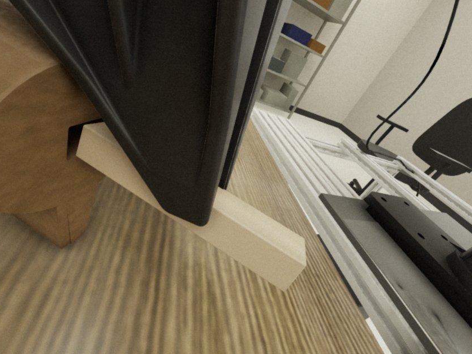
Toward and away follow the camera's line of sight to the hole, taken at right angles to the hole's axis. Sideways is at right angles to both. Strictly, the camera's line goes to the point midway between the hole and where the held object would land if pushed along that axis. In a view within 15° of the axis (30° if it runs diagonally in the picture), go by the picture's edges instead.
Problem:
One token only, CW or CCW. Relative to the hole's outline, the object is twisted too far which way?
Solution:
CW
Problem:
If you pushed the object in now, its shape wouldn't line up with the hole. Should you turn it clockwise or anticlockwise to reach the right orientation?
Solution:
Turn it anticlockwise.
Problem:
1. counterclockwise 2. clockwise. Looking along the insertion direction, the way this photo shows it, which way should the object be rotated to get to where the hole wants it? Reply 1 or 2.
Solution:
1
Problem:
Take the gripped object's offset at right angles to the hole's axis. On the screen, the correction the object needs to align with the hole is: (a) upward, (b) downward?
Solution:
(b) downward
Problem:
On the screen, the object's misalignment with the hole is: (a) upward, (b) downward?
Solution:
(a) upward
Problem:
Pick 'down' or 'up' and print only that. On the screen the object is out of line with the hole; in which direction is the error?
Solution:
up
